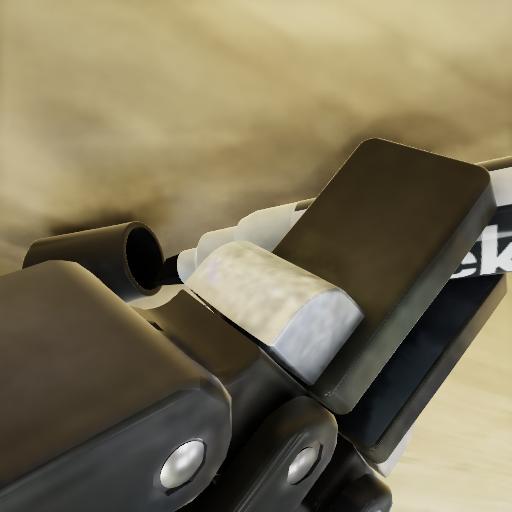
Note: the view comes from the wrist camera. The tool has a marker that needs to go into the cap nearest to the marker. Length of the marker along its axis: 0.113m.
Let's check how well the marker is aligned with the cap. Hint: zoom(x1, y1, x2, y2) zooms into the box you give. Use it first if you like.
zoom(90, 240, 260, 410)
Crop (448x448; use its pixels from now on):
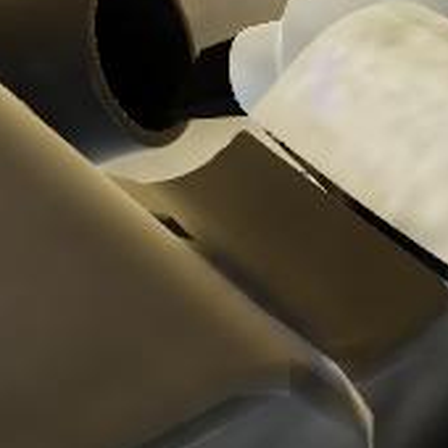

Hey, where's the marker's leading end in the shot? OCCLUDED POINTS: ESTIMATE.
(175, 98)

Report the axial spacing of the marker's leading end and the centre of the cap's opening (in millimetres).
2.8 mm

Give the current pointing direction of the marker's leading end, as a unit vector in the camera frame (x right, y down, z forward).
[-0.91, 0.15, 0.40]

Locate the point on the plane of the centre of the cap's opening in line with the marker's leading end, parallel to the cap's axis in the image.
(144, 105)

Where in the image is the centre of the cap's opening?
(145, 48)

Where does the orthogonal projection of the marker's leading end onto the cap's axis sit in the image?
(176, 40)

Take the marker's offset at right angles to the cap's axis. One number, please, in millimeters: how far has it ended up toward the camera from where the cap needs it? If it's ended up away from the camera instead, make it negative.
+2.1 mm

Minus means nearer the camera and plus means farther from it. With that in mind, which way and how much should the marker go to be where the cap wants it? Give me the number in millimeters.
+2.1 mm
